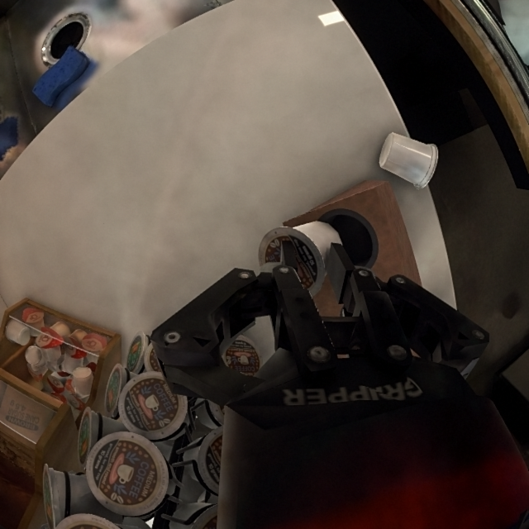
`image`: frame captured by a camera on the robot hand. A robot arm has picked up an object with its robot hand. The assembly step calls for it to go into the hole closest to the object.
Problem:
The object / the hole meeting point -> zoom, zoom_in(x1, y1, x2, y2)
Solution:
zoom_in(260, 170, 410, 320)
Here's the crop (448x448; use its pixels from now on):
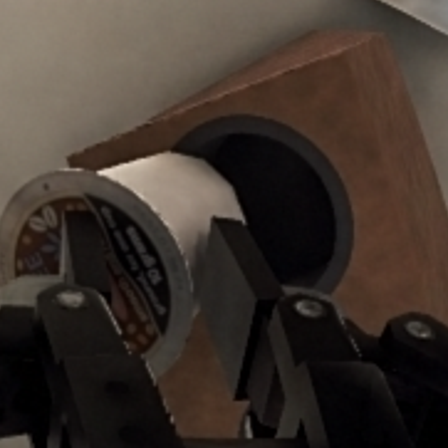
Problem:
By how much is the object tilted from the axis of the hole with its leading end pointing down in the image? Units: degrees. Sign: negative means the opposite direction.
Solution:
-1
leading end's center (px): [180, 221]
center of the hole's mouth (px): [249, 222]
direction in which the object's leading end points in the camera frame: [0.60, -0.35, 0.72]
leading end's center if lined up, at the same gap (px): [245, 225]
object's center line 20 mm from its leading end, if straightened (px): [144, 245]
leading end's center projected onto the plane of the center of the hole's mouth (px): [184, 218]
